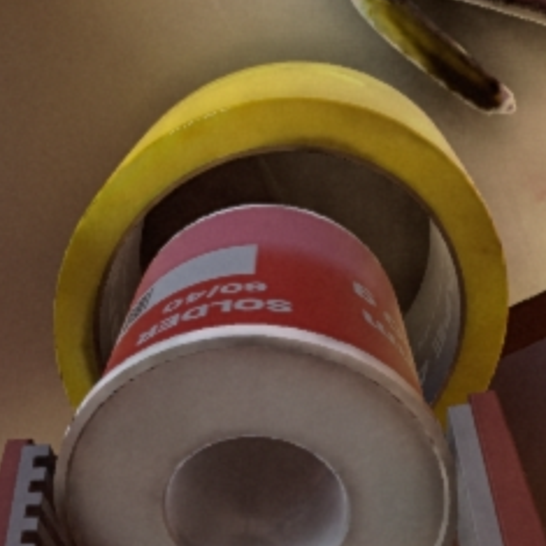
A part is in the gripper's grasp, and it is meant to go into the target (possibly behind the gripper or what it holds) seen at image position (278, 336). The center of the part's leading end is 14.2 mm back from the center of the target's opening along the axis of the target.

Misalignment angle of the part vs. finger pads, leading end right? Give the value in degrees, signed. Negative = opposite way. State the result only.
0

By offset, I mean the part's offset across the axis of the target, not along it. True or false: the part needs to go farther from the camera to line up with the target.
True

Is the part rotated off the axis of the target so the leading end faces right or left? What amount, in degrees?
left, 1°

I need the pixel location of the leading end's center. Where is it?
[266, 331]

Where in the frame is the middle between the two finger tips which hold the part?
[254, 466]

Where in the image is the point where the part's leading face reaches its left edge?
[134, 318]

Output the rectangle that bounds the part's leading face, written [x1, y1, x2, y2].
[134, 204, 398, 442]

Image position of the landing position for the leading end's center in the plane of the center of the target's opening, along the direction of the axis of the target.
[269, 301]

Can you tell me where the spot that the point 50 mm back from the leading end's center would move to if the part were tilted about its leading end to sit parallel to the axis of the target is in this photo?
[250, 480]

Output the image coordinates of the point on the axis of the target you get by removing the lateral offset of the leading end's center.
[276, 368]
